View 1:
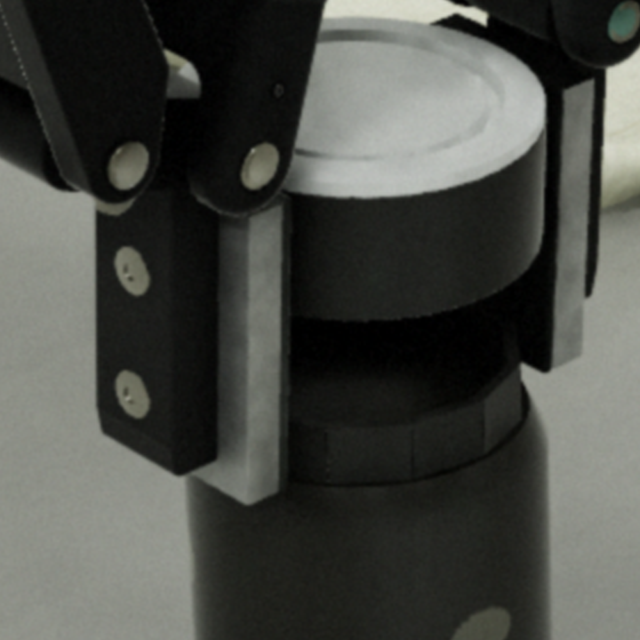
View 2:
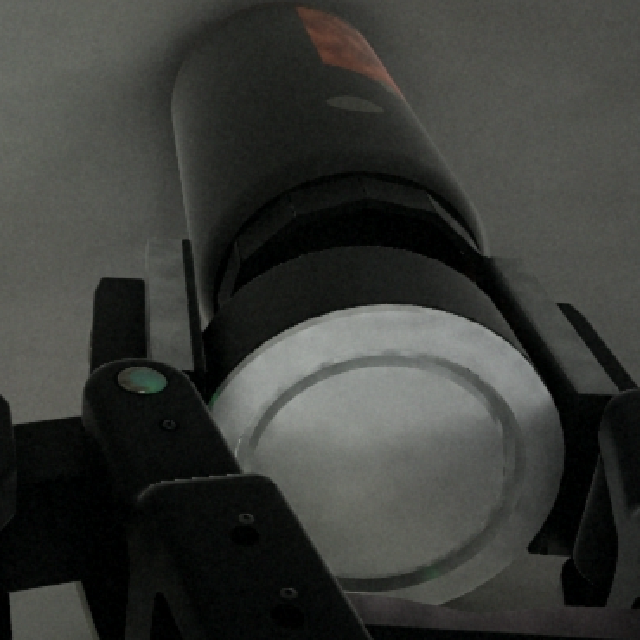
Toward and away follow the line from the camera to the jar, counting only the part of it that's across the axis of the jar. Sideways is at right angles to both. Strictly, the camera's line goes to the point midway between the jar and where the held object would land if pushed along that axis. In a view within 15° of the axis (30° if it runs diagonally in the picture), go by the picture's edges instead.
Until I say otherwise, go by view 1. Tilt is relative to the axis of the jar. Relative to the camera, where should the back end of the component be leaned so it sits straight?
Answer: Away from the camera
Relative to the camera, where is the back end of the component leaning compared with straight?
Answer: Toward the camera
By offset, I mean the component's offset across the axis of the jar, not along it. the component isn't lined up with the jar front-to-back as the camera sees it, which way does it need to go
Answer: forward, toward the camera
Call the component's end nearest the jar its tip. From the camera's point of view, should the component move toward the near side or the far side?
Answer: Toward the near side.
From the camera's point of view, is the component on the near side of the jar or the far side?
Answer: The far side.
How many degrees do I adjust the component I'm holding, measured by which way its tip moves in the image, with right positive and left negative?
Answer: 3°
